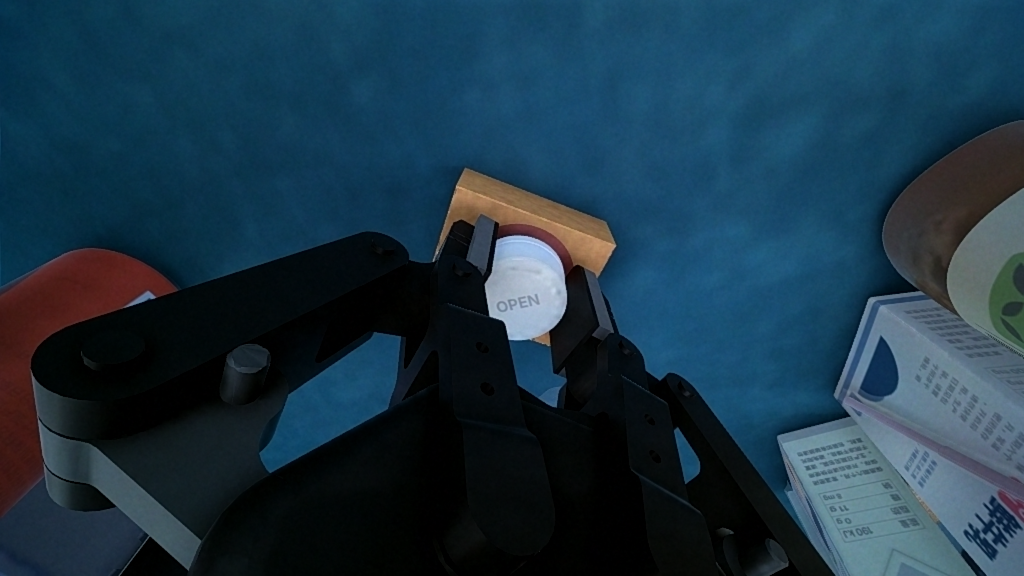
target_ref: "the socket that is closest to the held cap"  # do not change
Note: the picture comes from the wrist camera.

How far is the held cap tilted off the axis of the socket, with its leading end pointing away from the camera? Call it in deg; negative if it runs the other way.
0.5
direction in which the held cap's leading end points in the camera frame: [0.02, -0.52, 0.86]
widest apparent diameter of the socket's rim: 90 px
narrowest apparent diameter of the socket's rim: 78 px
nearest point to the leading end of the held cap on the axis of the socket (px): (517, 284)
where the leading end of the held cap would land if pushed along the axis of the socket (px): (518, 269)
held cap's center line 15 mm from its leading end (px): (517, 299)
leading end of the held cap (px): (517, 277)
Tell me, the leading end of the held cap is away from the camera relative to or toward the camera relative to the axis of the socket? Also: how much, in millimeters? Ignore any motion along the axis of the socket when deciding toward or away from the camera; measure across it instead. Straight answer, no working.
toward, 3 mm
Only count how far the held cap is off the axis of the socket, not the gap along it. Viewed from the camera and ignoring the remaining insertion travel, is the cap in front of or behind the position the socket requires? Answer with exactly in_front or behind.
in_front
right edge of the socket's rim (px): (562, 278)
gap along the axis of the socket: 6 mm
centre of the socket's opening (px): (517, 276)
